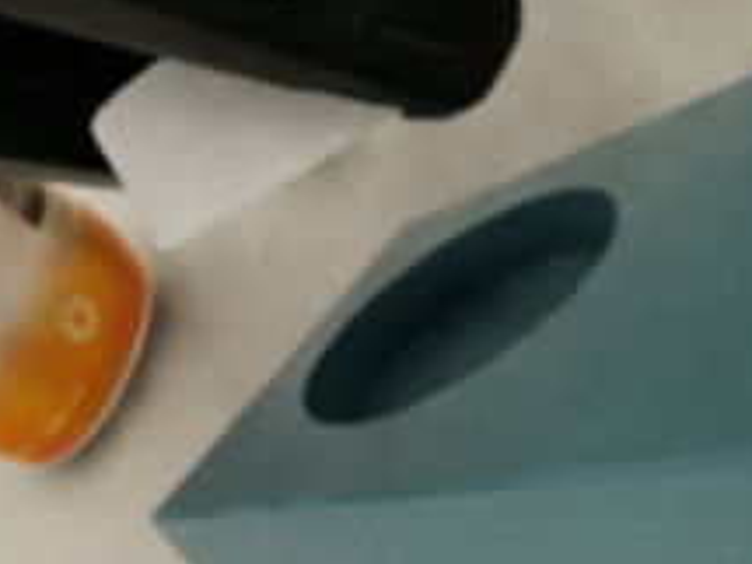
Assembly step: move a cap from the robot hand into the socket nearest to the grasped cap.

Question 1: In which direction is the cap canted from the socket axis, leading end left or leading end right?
Left

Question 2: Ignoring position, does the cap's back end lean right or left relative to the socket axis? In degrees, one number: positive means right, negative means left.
+5.4

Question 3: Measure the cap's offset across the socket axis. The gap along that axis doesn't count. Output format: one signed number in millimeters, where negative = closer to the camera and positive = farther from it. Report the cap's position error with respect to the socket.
-2.3

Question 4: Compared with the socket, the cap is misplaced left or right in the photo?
Left

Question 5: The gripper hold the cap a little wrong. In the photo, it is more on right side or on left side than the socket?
Left side

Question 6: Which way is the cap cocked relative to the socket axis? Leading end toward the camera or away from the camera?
Toward

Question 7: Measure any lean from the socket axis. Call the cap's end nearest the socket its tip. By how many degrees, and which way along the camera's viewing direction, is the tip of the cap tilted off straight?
4.2° toward the camera
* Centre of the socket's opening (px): (449, 299)
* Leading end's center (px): (307, 160)
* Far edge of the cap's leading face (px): (305, 154)
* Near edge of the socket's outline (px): (496, 357)
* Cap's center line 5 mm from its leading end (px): (278, 111)
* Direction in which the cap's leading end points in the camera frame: [0.51, 0.85, 0.14]
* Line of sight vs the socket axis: 71.2 degrees
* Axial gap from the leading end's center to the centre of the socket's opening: 19.0 mm
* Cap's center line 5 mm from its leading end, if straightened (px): (274, 114)
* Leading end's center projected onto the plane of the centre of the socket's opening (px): (427, 324)
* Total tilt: 6.8 degrees
